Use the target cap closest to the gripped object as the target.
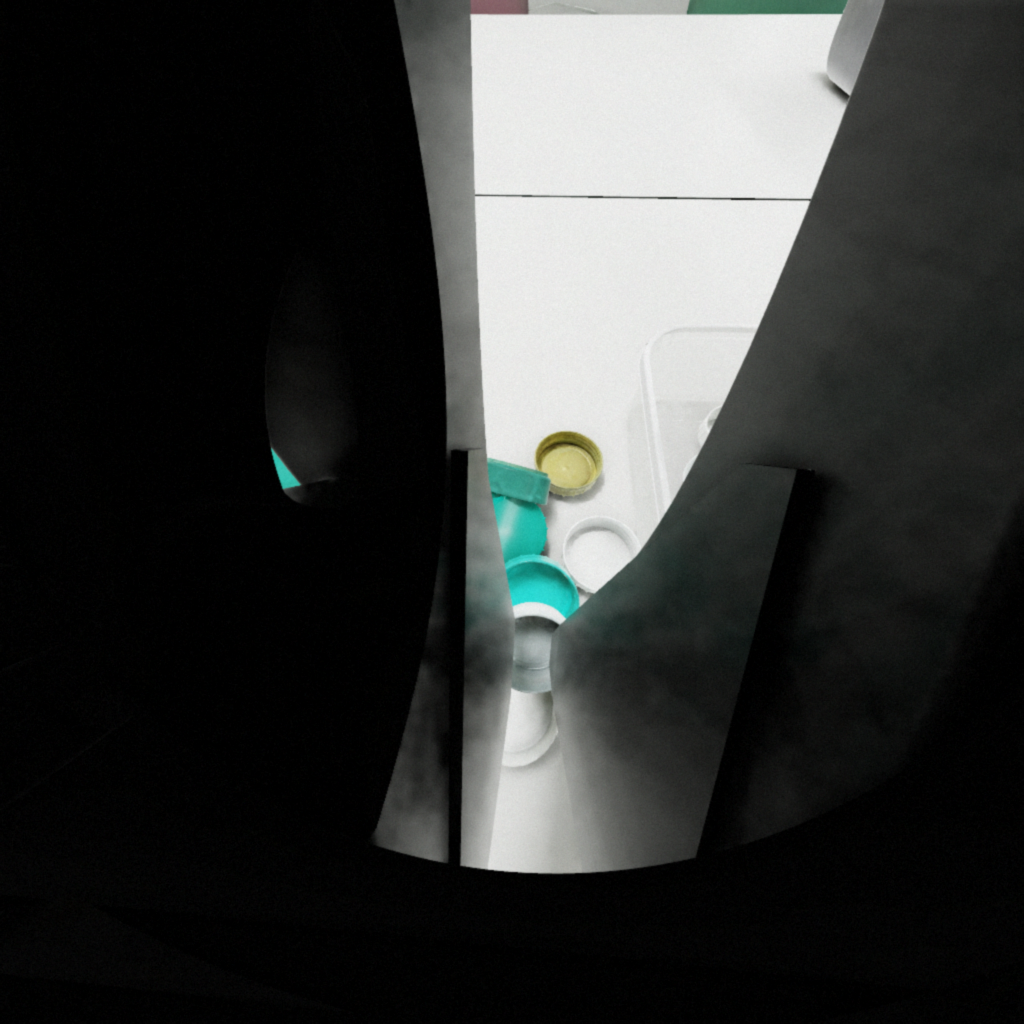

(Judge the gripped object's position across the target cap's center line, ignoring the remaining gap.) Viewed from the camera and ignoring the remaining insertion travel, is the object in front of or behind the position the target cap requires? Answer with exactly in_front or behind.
in_front
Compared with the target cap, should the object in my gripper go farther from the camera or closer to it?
It should go farther from the camera.
